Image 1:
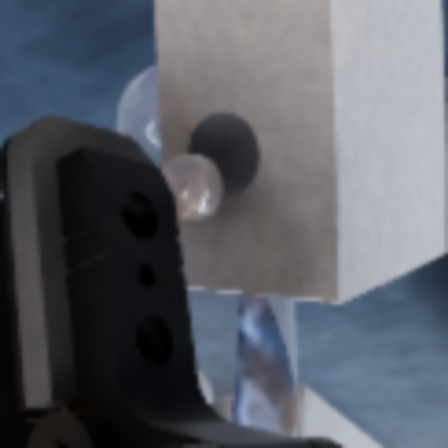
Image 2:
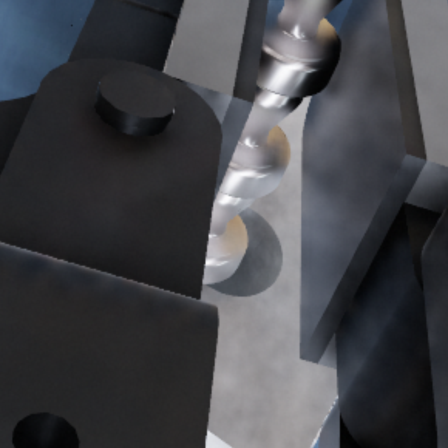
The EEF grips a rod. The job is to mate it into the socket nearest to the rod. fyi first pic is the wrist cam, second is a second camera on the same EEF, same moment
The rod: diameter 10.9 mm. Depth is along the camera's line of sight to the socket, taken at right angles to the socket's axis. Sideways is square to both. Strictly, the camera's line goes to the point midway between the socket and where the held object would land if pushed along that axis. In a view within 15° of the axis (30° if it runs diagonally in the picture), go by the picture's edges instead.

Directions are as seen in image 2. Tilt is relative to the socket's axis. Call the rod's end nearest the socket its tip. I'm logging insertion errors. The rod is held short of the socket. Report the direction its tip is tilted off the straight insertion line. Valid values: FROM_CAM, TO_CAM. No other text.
TO_CAM

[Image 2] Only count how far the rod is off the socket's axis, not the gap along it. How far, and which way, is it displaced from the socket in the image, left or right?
3 mm left

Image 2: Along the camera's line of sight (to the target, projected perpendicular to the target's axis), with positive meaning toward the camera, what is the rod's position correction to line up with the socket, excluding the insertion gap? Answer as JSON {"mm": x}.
{"mm": -6}

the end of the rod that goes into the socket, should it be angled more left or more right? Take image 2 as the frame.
left
